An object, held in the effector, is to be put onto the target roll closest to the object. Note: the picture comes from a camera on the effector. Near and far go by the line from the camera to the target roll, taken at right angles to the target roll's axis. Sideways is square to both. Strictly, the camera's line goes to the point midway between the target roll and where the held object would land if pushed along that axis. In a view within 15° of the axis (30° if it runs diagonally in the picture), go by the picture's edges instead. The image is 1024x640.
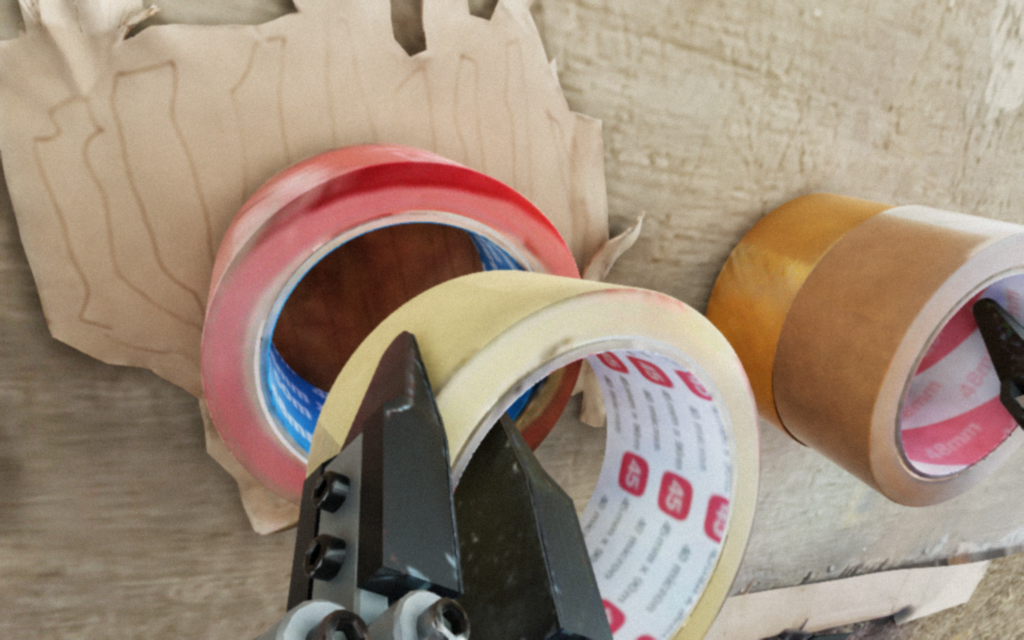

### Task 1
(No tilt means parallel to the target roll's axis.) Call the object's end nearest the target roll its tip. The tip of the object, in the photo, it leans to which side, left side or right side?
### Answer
left
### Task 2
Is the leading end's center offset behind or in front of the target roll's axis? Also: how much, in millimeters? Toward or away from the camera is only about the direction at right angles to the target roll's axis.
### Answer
30.9 mm behind
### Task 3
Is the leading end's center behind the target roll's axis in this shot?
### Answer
yes
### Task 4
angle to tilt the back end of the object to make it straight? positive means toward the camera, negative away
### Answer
-5°
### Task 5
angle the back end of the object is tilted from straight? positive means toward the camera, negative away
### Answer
+5°
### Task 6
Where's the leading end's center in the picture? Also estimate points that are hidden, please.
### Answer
[497, 456]
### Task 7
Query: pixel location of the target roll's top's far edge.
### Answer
[498, 485]
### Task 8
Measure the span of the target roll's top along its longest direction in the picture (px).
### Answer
395
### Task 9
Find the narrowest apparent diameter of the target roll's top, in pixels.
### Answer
348
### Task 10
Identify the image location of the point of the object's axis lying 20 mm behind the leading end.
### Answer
[537, 483]
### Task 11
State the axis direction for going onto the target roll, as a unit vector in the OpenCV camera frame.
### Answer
[-0.37, -0.34, 0.86]
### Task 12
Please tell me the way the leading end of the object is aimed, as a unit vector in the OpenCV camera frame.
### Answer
[-0.51, -0.14, 0.85]
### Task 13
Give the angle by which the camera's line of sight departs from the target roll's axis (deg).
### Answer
28
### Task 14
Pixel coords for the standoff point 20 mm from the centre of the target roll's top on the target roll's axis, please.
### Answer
[437, 394]
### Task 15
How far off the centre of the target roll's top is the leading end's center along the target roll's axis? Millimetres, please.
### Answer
13.2 mm
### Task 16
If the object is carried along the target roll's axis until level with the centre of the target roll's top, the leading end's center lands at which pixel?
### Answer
[480, 431]
